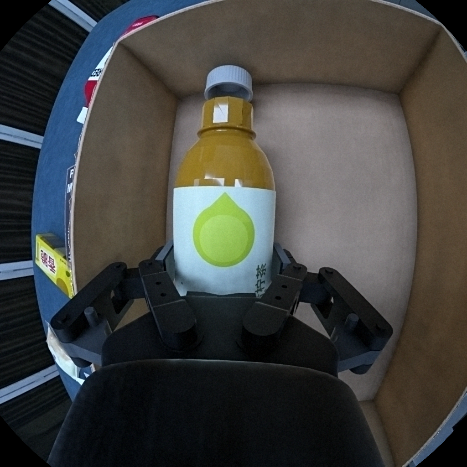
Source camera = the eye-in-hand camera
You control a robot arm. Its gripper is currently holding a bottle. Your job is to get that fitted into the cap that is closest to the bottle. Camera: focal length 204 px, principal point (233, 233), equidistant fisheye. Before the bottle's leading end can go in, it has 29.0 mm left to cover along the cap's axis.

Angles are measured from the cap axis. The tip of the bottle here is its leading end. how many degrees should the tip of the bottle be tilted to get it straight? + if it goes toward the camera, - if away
-7°

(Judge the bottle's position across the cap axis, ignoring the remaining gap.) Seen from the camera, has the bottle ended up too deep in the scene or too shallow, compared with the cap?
Too shallow

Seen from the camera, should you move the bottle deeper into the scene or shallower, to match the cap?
Deeper
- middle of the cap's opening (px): (228, 96)
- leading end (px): (227, 108)
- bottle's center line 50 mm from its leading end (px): (225, 175)
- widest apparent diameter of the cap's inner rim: 43 px
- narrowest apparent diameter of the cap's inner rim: 24 px
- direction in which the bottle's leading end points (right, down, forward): [0.03, -0.99, -0.15]
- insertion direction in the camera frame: [0.03, -1.00, -0.03]
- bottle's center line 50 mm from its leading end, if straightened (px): (225, 174)
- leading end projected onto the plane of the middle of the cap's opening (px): (229, 78)
